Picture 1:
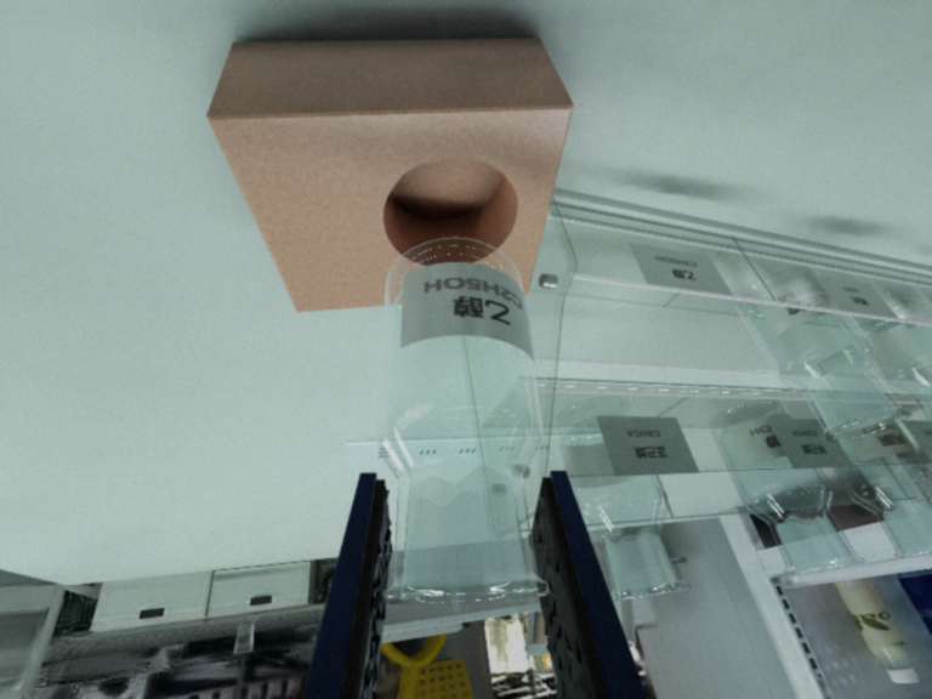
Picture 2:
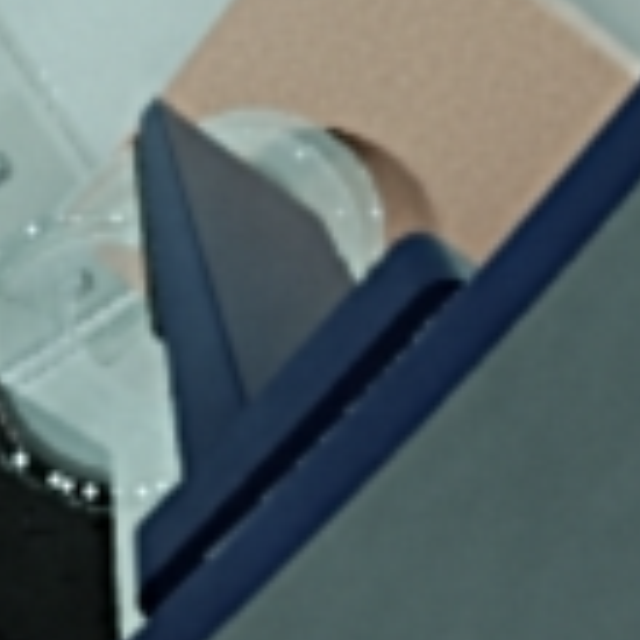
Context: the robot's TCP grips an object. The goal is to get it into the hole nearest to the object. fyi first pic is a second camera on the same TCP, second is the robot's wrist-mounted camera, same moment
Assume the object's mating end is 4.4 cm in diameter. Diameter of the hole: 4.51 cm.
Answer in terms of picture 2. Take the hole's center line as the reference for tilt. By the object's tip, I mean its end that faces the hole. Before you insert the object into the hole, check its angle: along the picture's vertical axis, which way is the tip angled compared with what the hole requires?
Down
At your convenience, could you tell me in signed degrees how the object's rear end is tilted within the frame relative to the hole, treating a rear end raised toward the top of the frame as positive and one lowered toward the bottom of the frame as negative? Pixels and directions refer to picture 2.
+5°
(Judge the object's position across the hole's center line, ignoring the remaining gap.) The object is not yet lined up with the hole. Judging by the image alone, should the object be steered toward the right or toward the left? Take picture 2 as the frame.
Toward the right
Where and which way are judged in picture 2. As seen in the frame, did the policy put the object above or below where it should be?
Above
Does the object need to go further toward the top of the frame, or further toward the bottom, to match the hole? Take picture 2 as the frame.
Further toward the bottom
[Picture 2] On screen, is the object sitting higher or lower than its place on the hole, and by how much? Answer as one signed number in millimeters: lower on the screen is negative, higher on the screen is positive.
+7 mm
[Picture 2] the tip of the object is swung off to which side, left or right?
left
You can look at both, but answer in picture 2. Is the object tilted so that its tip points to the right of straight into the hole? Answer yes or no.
no
